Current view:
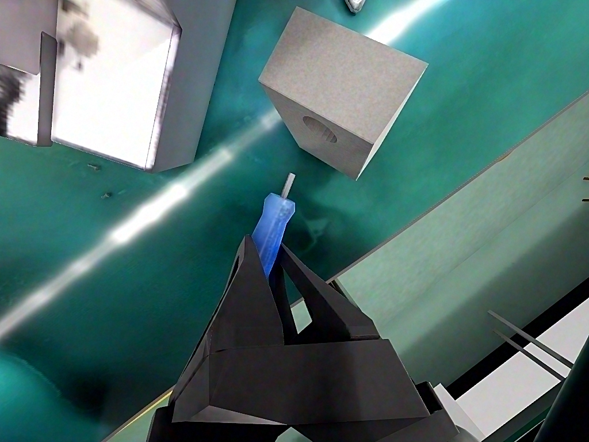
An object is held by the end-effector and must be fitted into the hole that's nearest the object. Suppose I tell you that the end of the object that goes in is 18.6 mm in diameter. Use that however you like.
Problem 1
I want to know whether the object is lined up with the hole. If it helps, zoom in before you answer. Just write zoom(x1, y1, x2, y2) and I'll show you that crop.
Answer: zoom(180, 80, 380, 280)
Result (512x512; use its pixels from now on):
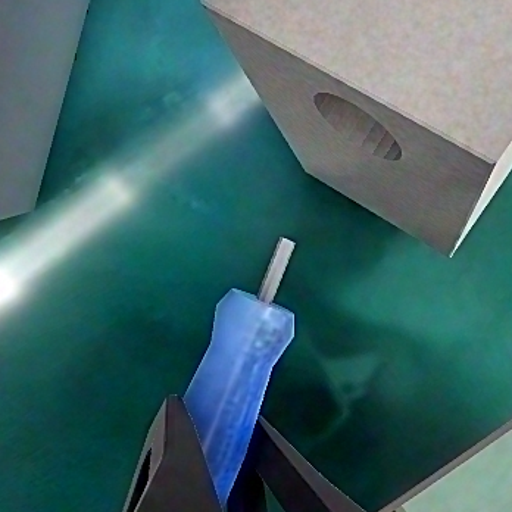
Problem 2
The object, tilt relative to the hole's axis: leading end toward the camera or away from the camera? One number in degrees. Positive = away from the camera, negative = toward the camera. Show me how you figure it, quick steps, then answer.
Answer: If it were straight, the object would be seen about 88° from end-on
It's seen about 87° from end-on
Its tail end leans 88 - 87 = 1° toward the camera, so its leading end points away from the camera
So: 1
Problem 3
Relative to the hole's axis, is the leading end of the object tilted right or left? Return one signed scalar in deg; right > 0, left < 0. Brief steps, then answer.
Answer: Leading end at (287, 240)
50 mm back along its center line: (215, 422)
If it were straight, that would be at (184, 407)
The difference has a component of 33.6 px right
At about 3.86 px/mm, that's 33.6 / 3.86 = 8.7 mm
Its tail end leans asin(8.7 / 50) = 10° that way, so its leading end points left
So: -10
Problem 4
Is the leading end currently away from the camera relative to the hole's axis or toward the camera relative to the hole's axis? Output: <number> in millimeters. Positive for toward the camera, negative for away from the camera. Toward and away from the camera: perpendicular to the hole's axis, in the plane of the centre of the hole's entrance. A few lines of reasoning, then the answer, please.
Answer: Leading end at (287, 240), hole at (357, 128)
Gap along the axis ≈ 29.6 mm
Pushed straight in, it lands at (356, 128)
Its miss has a component of 0.8 px away from the camera
Scale that way ≈ 1.35 px/mm
Offset = 0.8 / 1.35 = 0.6 mm
So: -0.6
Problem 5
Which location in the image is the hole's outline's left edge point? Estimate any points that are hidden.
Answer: (313, 96)
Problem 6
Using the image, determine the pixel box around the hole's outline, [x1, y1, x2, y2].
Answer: [313, 92, 402, 160]
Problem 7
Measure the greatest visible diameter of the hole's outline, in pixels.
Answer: 106
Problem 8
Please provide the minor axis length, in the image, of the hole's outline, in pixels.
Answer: 33
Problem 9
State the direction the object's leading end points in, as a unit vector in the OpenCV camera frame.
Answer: [0.38, -0.91, -0.18]
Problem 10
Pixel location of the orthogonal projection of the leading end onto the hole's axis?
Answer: (288, 240)
